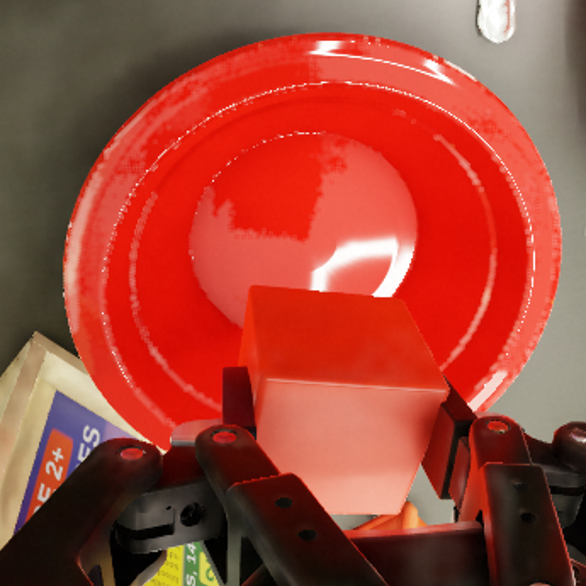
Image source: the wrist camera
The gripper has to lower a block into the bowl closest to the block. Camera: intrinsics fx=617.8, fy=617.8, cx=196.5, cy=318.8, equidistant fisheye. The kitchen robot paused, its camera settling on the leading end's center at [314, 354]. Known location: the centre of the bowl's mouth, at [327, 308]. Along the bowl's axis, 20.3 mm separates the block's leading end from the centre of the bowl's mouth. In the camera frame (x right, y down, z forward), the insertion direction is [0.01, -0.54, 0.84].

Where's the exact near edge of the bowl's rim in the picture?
[262, 96]

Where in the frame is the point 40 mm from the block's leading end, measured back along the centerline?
[336, 441]

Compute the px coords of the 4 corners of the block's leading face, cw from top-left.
[249, 282], [403, 296], [368, 415], [230, 406]

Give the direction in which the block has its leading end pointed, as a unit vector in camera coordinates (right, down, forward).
[0.01, -0.51, 0.86]

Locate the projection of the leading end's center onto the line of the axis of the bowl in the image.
[338, 343]

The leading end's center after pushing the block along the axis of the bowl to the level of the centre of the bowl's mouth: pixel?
[305, 319]

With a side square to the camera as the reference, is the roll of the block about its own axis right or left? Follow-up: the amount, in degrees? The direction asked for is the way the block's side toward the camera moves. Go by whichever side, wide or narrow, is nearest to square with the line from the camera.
right, 23°

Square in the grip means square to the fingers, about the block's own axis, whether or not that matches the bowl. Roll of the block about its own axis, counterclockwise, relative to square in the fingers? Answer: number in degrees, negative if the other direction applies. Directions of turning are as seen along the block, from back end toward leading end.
-6
